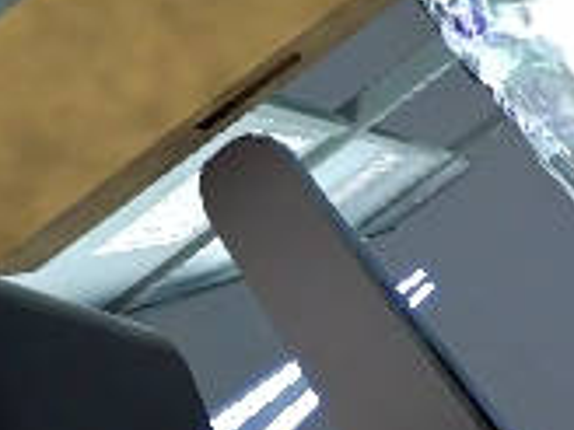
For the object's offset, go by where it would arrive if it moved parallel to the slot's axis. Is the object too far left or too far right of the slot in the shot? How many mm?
Left, 4.9 mm
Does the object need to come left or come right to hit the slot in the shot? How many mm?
Right, 4.9 mm
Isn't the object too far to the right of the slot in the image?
No
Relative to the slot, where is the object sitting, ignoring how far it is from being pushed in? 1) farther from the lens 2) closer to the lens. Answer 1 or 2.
1
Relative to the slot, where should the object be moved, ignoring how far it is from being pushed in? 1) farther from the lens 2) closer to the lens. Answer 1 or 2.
2
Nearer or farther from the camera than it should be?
farther
